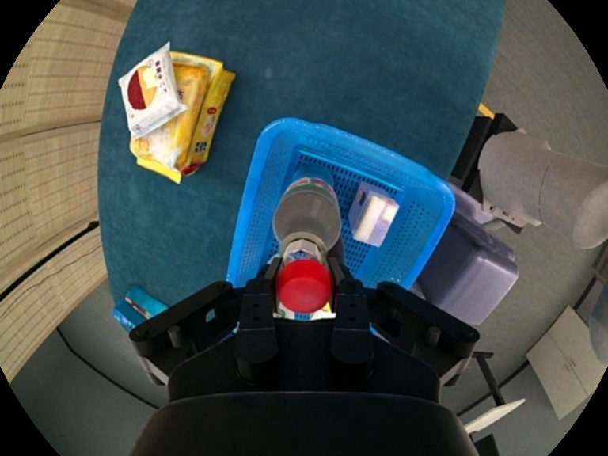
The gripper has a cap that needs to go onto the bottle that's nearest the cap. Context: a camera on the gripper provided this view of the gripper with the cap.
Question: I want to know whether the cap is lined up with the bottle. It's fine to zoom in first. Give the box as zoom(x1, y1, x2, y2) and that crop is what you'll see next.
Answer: zoom(240, 210, 340, 310)
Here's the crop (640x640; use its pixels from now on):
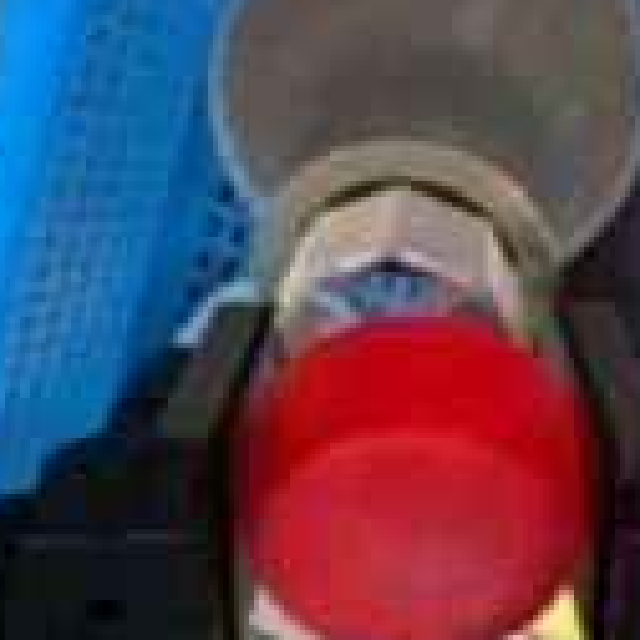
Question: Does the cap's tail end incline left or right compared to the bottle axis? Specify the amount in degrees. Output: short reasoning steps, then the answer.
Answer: Leading end at (414, 447)
10 mm back along its center line: (414, 515)
If it were straight, that would be at (406, 514)
The difference has a component of 7.8 px right
At about 11.25 px/mm, that's 7.8 / 11.25 = 0.7 mm
Its tail end leans asin(0.7 / 10) = 4° that way, so its leading end points left
Final answer: Right, 4°
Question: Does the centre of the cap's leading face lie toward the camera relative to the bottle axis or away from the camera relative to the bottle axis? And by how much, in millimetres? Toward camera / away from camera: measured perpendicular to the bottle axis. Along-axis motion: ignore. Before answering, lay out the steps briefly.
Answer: Leading end at (414, 447), bottle at (391, 352)
Gap along the axis ≈ 11.1 mm
Pushed straight on, it lands at (421, 381)
Its miss has a component of 24.3 px away from the camera
Scale that way ≈ 8.11 px/mm
Offset = 24.3 / 8.11 = 3.0 mm
Final answer: Away, 3.0 mm
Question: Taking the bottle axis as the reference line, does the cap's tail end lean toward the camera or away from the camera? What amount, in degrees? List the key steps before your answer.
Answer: If it were straight, the cap would be seen about 38° from end-on
It's seen about 38° from end-on
Its tail end leans 38 - 38 = 0°
Final answer: 0°
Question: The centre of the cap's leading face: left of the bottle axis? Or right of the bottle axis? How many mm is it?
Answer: Right, 3.3 mm
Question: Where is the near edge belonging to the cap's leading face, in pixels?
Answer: (432, 313)
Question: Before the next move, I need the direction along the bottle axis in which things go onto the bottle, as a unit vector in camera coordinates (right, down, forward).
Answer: [0.07, -0.42, 0.91]
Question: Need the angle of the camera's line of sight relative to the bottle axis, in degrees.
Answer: 34°
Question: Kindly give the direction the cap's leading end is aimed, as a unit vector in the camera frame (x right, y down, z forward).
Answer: [0.00, -0.43, 0.90]
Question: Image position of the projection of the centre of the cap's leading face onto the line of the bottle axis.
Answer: (382, 417)
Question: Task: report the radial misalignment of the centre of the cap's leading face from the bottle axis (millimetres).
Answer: 4.5 mm
